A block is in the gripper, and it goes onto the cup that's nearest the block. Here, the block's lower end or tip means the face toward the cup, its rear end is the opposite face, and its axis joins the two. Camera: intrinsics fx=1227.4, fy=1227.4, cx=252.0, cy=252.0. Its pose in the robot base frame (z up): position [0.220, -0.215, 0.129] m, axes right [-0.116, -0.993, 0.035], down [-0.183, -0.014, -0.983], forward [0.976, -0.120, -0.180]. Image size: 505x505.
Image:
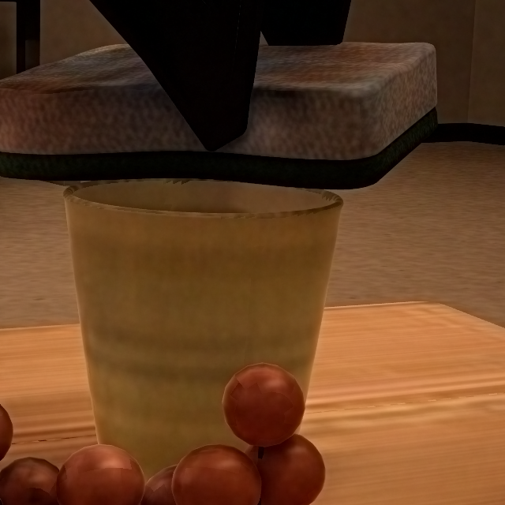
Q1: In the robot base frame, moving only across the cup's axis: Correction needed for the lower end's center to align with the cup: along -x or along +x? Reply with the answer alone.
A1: -x
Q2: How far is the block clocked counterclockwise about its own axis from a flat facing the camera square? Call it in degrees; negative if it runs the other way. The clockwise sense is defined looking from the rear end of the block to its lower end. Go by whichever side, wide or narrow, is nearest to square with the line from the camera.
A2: -27
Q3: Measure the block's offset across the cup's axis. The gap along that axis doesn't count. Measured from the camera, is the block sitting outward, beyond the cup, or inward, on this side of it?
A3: Outward
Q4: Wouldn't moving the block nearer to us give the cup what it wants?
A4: Yes
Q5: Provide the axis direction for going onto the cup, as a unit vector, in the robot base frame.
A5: [0.00, 0.00, -1.00]
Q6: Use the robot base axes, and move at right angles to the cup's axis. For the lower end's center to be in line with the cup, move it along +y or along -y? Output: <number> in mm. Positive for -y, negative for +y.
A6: -4.0
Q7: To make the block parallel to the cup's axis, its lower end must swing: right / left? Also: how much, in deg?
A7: 7° left
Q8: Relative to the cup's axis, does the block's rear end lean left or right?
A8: left
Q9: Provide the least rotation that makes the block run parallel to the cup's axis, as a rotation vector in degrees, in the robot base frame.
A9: [7, 7, 0]
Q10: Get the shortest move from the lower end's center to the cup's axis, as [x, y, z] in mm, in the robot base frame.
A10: [-9.4, 4.0, 0.0]
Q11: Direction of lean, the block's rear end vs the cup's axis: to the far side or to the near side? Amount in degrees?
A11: 8° to the near side
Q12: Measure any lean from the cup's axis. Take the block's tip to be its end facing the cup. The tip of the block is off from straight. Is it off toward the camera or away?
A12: away
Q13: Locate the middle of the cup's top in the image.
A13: (203, 192)
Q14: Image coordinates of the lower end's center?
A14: (216, 152)
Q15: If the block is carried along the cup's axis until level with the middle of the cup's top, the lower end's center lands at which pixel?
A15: (215, 188)
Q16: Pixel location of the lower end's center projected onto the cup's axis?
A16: (204, 155)
